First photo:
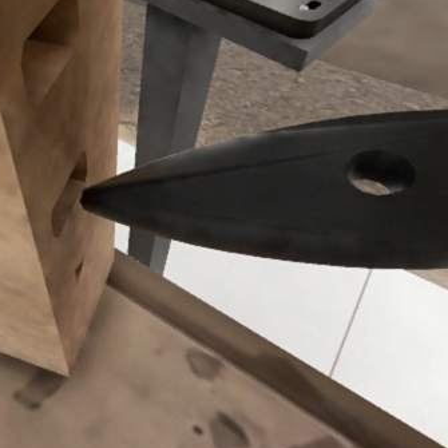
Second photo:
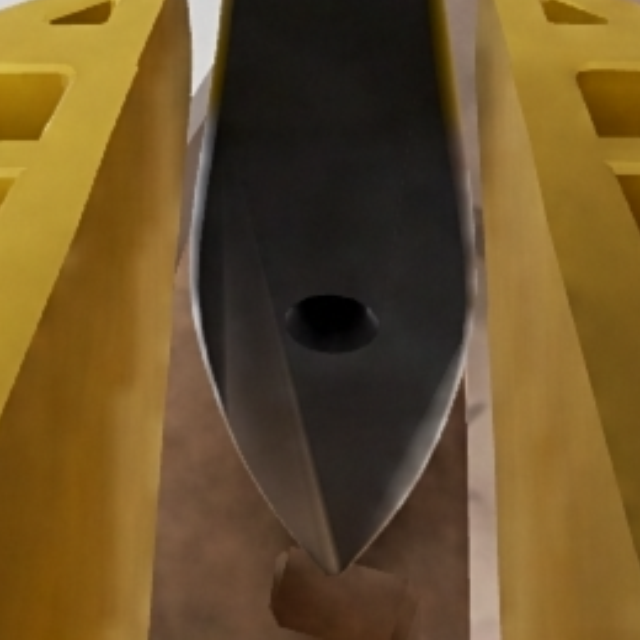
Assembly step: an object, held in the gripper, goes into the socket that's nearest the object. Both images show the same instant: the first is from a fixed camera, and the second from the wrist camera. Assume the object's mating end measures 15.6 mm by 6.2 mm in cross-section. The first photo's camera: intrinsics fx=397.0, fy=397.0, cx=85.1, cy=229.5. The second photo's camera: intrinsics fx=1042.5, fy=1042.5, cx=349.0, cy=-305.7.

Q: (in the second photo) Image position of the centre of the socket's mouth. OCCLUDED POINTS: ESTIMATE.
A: (346, 602)
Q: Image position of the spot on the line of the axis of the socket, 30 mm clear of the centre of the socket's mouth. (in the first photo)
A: (222, 233)
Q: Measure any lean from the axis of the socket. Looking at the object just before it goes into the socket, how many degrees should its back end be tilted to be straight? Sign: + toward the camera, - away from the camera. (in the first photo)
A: -3°
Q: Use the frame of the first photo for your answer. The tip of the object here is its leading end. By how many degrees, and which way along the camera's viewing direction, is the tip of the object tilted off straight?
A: 3° away from the camera
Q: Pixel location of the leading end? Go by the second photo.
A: (333, 555)
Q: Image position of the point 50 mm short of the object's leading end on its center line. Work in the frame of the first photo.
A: (355, 187)
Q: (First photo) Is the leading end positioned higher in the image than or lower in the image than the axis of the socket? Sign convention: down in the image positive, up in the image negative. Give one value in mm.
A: 0.5
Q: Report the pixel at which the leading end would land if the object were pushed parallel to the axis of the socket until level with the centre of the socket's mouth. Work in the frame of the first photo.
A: (76, 198)
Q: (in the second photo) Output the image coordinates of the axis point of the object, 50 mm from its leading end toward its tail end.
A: (333, 302)
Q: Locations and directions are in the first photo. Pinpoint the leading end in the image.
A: (82, 199)
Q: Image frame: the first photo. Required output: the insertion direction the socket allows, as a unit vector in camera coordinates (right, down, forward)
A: [-0.94, -0.26, 0.23]
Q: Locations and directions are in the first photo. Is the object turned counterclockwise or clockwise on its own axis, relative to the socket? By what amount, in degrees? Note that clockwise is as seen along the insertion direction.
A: Counterclockwise, 4°
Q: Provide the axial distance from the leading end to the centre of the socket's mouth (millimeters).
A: 1.5 mm
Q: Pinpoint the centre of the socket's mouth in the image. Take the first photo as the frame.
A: (70, 194)
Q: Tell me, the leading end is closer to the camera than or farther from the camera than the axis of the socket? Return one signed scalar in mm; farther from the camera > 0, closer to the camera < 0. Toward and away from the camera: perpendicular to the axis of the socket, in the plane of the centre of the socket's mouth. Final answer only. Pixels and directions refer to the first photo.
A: 4.6
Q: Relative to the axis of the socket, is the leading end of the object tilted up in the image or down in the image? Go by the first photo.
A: Down
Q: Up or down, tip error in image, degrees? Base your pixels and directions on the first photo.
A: Down 16°
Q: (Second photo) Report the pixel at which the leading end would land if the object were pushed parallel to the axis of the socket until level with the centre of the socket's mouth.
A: (331, 563)
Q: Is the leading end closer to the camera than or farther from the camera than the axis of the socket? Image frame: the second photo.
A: Farther
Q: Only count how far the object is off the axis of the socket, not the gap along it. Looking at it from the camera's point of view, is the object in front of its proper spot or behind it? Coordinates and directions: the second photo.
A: behind
